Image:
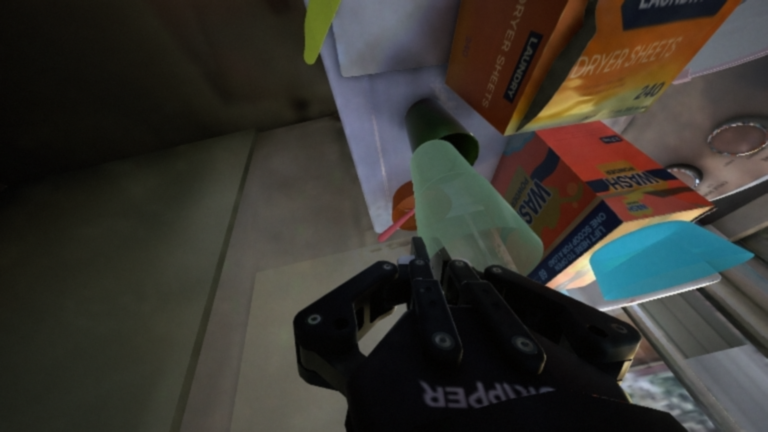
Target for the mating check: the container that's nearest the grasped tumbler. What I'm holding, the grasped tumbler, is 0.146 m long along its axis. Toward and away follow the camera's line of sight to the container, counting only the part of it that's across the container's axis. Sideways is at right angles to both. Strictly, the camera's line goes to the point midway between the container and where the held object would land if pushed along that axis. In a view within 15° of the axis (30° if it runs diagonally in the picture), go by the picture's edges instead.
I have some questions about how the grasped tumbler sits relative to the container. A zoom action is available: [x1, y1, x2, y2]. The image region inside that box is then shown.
[320, 70, 570, 320]
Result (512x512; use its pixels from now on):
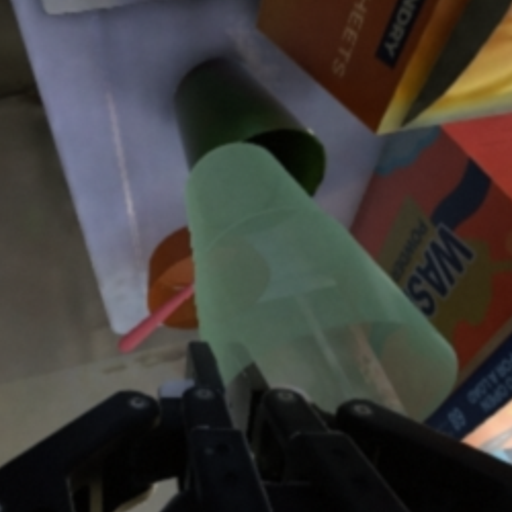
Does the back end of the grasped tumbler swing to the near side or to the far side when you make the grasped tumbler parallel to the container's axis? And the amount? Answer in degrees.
far side, 12°
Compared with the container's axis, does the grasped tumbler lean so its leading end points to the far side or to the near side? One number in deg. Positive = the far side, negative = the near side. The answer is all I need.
12
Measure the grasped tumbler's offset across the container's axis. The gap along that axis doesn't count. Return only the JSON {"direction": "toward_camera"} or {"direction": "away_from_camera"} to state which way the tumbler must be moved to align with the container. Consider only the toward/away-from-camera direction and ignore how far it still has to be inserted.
{"direction": "away_from_camera"}
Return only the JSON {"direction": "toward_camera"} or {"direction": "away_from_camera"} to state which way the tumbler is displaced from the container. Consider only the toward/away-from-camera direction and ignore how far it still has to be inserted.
{"direction": "toward_camera"}
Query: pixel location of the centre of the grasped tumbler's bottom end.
(231, 186)
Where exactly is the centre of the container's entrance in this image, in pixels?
(261, 186)
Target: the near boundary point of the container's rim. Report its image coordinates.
(239, 142)
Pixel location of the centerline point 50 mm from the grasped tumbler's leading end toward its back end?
(254, 238)
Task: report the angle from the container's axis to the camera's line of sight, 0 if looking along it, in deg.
46°
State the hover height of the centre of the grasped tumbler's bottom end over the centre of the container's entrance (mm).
7.7 mm
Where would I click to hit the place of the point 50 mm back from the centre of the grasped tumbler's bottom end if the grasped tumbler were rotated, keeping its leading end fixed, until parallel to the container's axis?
(262, 250)
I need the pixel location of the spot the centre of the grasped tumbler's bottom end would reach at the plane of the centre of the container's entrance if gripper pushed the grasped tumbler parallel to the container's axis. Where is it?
(227, 178)
